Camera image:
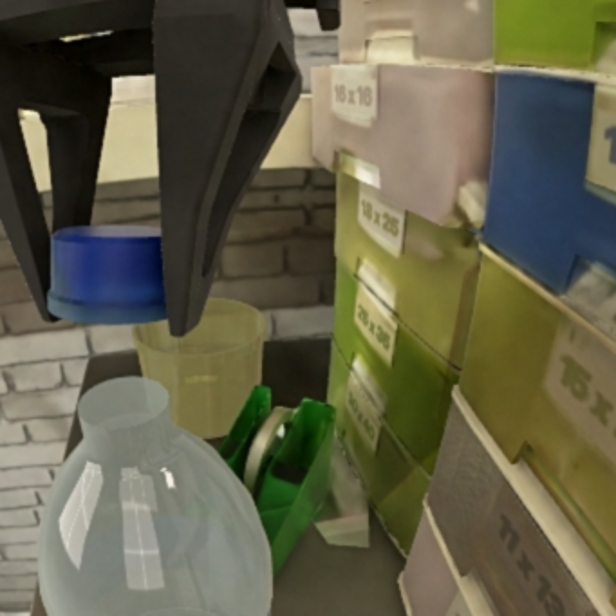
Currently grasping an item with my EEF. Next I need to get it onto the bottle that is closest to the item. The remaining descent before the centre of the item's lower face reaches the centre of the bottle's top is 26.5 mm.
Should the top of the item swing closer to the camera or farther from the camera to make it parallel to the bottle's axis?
closer
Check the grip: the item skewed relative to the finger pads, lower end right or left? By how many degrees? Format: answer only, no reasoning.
0.9° left
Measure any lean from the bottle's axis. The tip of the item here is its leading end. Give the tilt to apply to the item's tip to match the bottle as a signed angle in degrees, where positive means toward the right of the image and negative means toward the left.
+9.2°
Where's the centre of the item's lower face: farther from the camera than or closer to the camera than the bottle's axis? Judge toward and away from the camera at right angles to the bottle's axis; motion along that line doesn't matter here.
farther
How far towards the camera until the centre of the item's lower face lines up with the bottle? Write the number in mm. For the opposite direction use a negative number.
4.9
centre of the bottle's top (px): (122, 400)
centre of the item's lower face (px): (115, 306)
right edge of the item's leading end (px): (181, 306)
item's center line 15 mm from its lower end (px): (116, 249)
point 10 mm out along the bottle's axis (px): (117, 370)
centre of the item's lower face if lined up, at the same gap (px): (108, 314)
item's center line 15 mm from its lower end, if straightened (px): (107, 252)
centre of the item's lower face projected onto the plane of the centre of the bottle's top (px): (128, 390)
